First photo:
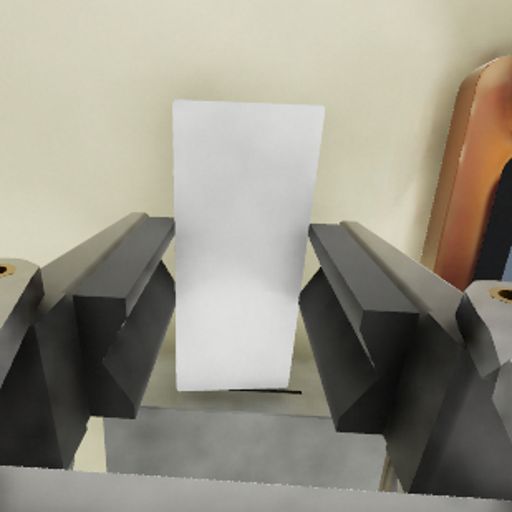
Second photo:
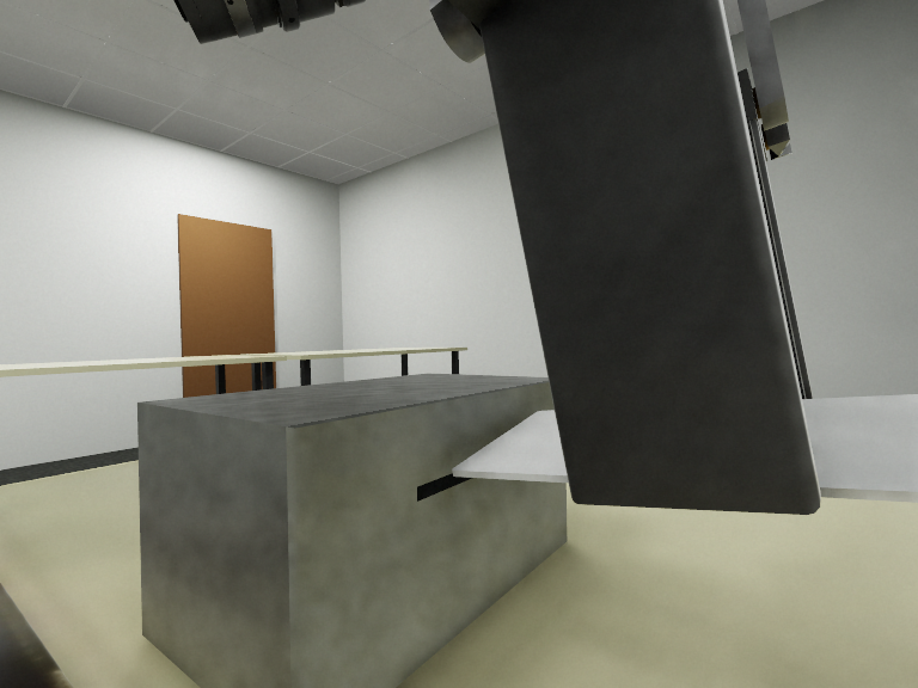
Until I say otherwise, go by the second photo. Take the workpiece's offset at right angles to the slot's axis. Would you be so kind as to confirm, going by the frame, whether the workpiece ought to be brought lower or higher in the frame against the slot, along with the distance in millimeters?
Lower, 6.5 mm
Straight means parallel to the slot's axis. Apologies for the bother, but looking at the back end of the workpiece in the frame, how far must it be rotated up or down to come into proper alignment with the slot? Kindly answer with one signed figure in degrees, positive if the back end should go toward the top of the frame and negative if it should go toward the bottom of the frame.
-6°
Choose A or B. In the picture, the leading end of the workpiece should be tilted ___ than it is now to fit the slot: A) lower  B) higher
B
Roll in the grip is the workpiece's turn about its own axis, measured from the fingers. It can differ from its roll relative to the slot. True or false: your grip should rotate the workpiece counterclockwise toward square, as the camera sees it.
False
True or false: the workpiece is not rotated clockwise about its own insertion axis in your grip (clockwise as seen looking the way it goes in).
True
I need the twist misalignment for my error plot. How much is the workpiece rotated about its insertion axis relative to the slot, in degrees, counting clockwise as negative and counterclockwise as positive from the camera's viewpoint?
10°
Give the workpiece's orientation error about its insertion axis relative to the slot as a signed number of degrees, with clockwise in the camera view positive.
-10°
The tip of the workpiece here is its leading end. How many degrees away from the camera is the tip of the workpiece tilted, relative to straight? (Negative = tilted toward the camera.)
2°
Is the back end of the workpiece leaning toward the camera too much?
Yes
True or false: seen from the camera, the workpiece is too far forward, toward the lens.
False
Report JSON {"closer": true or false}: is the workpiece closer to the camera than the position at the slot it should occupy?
{"closer": false}
